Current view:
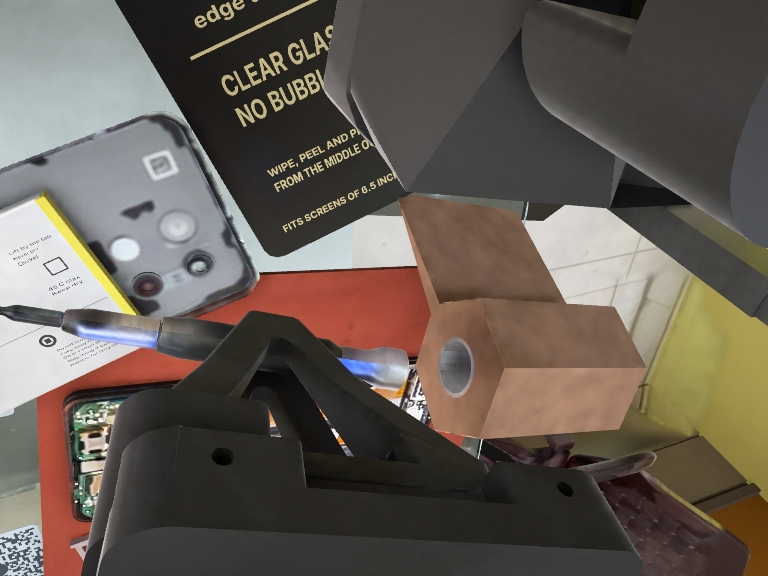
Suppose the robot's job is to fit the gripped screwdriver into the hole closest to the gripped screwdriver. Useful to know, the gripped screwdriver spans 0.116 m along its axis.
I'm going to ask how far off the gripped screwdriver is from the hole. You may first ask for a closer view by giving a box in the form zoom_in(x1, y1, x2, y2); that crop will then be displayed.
zoom_in(300, 270, 510, 480)
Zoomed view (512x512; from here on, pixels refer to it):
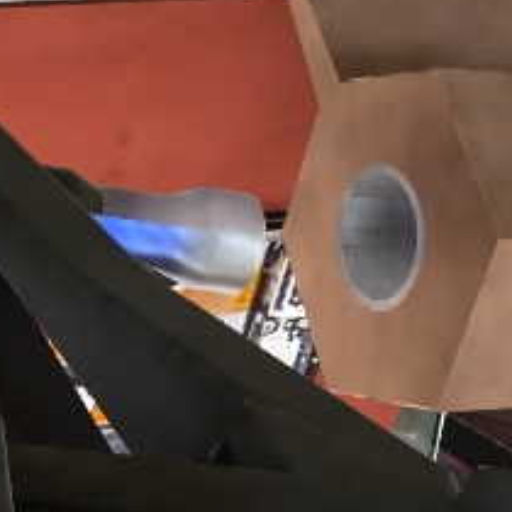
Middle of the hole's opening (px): (378, 236)
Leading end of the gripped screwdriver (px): (244, 244)
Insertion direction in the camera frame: [0.87, 0.06, 0.48]
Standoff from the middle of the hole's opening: 21.1 mm
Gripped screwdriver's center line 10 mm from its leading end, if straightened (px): (171, 244)
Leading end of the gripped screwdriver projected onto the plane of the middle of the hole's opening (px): (388, 243)

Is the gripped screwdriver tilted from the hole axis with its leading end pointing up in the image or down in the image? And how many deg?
8° down

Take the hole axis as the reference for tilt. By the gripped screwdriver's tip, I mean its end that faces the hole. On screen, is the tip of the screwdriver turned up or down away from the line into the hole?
down

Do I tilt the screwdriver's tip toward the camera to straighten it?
No.

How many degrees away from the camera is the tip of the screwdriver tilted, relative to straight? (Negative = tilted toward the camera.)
-7°

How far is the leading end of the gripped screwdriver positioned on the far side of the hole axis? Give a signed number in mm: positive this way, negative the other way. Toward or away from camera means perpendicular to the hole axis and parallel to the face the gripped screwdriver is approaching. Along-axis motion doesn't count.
-2.1

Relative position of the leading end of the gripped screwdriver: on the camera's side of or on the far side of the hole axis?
Camera's side

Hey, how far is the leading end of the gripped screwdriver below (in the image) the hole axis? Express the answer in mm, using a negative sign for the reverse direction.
0.9
